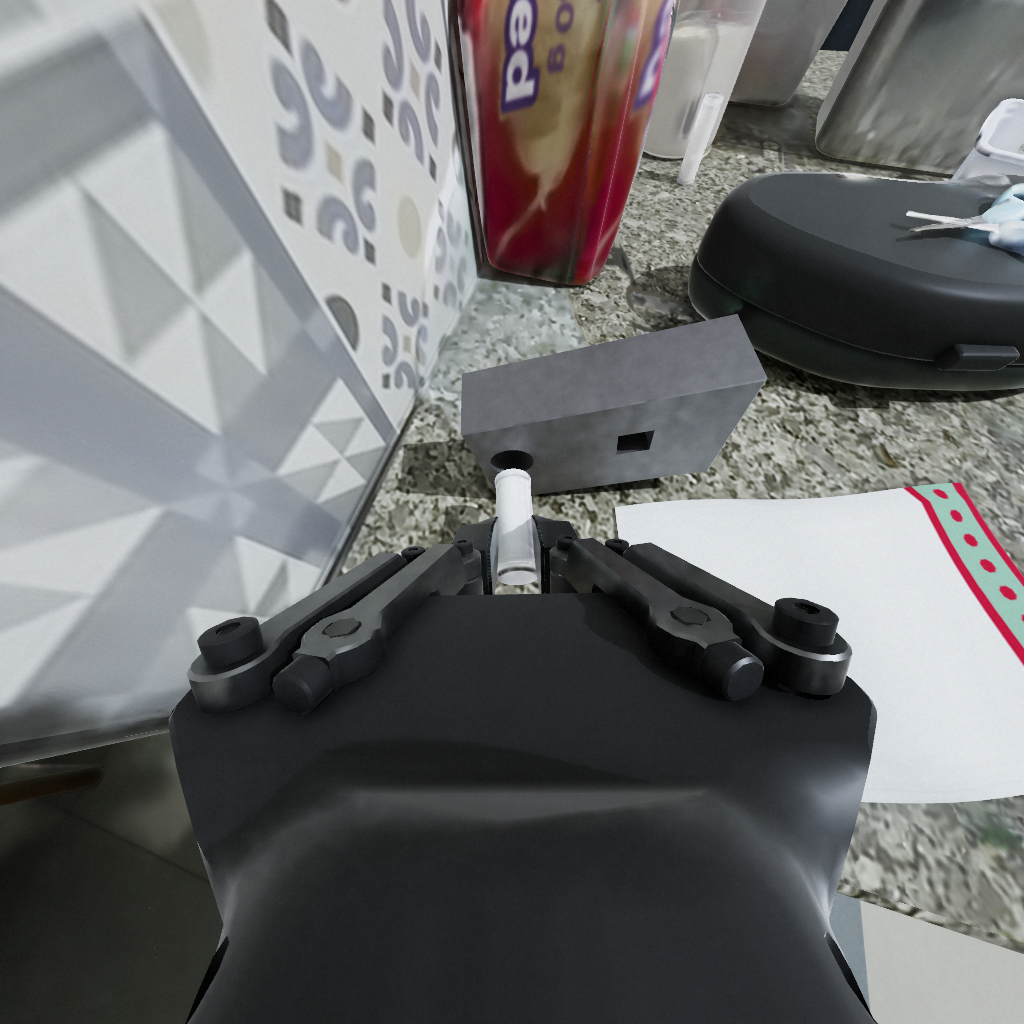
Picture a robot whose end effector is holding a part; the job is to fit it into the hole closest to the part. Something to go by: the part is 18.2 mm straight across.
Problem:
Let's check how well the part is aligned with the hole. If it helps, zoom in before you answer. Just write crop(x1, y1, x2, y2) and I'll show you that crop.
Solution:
crop(400, 430, 590, 620)
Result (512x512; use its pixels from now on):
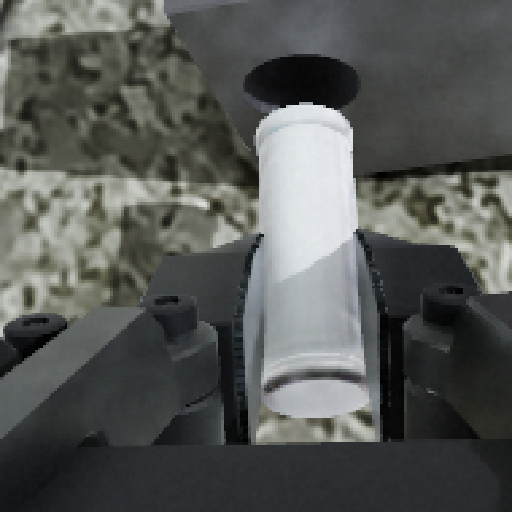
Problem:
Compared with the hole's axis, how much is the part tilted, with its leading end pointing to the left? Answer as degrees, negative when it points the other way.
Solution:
0
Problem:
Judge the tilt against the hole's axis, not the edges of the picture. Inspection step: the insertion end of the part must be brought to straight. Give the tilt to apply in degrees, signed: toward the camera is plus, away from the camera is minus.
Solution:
10°
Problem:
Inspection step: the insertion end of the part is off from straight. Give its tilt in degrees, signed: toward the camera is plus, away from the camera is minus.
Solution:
-10°
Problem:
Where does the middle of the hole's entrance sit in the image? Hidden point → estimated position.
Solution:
[301, 88]
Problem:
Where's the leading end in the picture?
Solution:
[303, 133]
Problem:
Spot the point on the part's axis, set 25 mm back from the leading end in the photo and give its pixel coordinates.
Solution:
[309, 246]
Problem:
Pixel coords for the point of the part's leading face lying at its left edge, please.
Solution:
[255, 136]
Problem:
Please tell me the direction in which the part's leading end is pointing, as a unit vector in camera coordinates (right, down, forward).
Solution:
[-0.04, -0.84, 0.54]
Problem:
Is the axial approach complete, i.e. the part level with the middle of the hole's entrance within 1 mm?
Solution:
No
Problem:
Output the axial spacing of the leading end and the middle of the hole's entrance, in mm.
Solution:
10 mm
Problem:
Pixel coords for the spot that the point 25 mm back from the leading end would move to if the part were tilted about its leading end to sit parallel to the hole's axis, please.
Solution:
[310, 256]
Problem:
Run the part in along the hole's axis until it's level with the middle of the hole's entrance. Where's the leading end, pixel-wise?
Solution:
[301, 89]
